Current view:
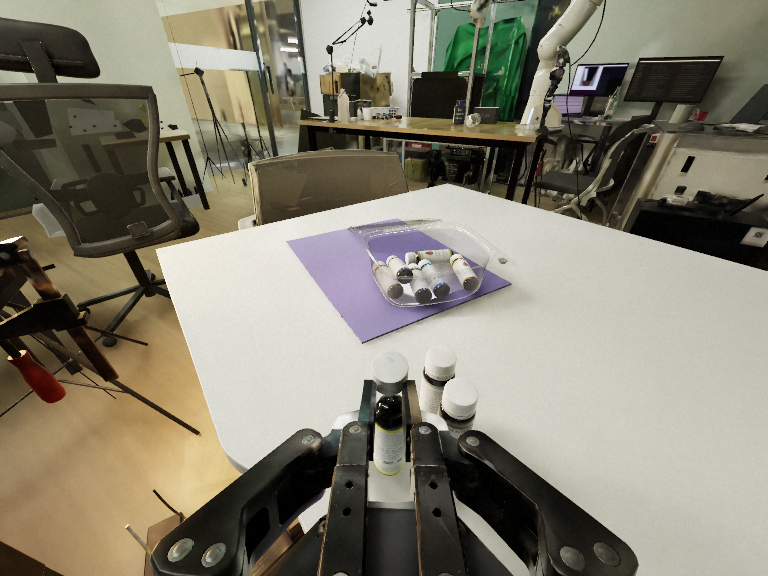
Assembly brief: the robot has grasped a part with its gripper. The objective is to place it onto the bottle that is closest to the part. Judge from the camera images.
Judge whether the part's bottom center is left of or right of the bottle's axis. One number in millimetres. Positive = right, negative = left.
-1.7

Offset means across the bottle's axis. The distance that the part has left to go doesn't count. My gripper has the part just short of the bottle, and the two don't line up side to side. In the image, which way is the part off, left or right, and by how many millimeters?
Left, 1.7 mm

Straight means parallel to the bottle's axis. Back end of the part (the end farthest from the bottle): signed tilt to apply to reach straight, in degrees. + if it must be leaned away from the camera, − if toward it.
11°

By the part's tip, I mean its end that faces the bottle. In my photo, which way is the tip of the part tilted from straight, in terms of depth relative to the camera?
Away from the camera

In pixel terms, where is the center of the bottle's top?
(391, 402)

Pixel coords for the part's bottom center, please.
(389, 378)

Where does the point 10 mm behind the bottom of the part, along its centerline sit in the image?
(389, 369)

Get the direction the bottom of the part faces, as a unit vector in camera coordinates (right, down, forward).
[-0.01, 0.72, 0.69]

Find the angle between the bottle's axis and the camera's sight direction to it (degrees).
36°

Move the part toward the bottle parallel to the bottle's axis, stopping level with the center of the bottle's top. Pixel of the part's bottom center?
(388, 401)

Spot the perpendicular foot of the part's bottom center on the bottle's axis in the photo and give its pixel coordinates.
(392, 379)

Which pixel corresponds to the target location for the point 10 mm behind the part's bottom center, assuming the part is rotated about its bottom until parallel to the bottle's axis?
(389, 366)
